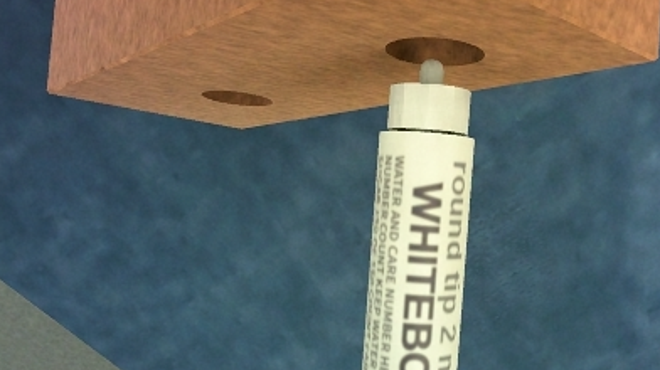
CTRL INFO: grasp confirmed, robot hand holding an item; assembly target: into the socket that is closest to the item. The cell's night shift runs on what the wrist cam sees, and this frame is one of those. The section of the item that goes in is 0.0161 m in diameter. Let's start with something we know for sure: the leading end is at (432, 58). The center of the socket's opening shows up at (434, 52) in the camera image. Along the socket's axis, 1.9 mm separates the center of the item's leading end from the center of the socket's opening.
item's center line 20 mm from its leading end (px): (423, 177)
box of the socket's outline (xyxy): [385, 37, 485, 66]
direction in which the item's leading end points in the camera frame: [0.07, -1.00, -0.04]
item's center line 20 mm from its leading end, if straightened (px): (424, 177)
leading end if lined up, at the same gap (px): (434, 63)
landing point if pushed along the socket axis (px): (433, 47)
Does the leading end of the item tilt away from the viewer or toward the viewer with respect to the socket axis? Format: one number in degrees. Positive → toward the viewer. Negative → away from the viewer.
5
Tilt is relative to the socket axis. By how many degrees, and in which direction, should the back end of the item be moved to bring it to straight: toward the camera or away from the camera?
5°, toward the camera
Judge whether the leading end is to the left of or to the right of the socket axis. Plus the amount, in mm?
left, 0.3 mm
